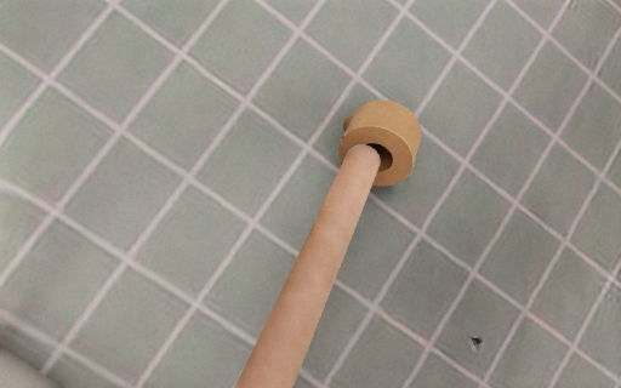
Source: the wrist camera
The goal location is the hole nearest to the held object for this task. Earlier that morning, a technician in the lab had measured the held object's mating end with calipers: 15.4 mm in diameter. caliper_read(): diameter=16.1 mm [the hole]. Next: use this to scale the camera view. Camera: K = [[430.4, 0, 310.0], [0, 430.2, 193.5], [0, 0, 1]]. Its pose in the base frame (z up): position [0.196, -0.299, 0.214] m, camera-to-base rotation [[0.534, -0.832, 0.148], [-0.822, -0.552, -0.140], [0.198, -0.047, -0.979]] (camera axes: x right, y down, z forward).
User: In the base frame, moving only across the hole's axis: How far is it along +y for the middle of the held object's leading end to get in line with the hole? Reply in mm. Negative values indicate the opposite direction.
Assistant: -4.3

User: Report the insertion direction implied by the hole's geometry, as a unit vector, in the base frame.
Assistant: [0.83, 0.00, -0.55]

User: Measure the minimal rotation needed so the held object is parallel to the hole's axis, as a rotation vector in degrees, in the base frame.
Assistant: [0, 1, 0]

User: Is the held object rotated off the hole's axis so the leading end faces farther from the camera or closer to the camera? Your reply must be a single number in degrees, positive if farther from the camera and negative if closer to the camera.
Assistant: -1.1

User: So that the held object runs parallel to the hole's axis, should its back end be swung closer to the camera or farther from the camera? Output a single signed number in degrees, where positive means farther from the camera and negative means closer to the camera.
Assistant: -1.1

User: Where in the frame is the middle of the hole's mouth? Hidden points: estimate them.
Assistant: [374, 157]

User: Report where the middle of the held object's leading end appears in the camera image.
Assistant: [365, 154]

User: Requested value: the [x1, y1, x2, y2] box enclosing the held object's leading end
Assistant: [351, 142, 380, 166]

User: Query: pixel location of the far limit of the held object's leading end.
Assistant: [361, 164]

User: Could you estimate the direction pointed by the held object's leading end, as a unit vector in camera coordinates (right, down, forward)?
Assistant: [0.35, -0.68, 0.65]

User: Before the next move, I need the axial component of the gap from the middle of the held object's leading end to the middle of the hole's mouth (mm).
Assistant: 0.6

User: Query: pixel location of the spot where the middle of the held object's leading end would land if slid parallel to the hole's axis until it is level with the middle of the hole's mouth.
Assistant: [365, 153]
